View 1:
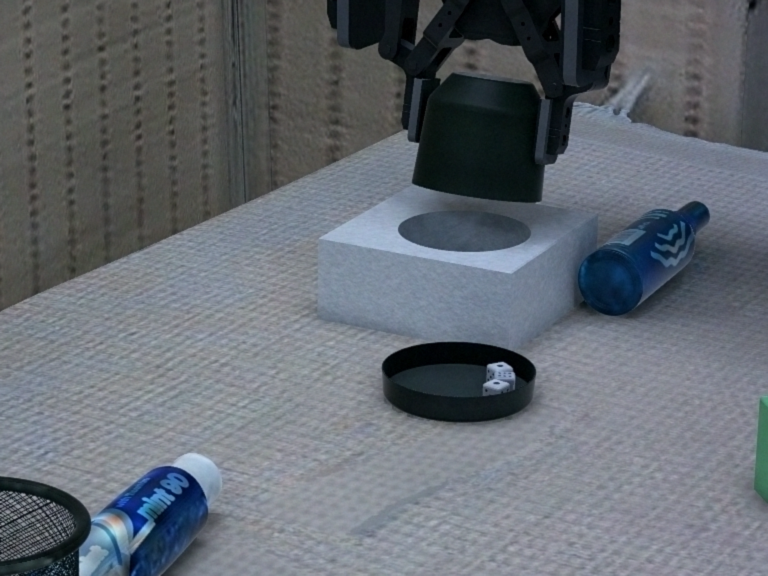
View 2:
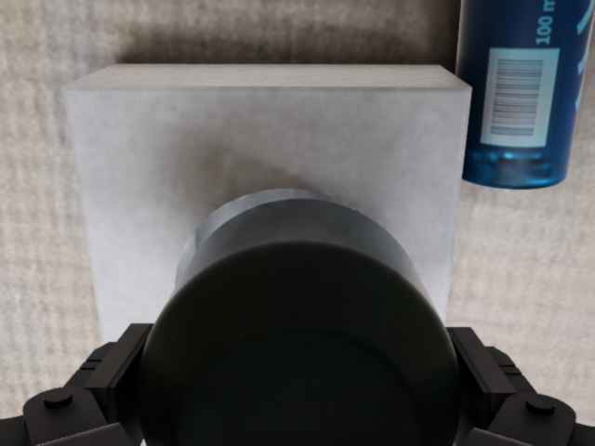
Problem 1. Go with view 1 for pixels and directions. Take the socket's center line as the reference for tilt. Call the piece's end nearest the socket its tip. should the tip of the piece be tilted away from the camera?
yes
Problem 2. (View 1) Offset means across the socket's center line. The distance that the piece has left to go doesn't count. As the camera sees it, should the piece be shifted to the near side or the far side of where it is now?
the near side
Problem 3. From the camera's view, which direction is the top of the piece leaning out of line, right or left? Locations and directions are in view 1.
Right
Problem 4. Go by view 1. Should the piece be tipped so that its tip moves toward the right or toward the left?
Its tip should move toward the right.
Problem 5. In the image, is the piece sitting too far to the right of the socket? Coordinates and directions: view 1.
Yes
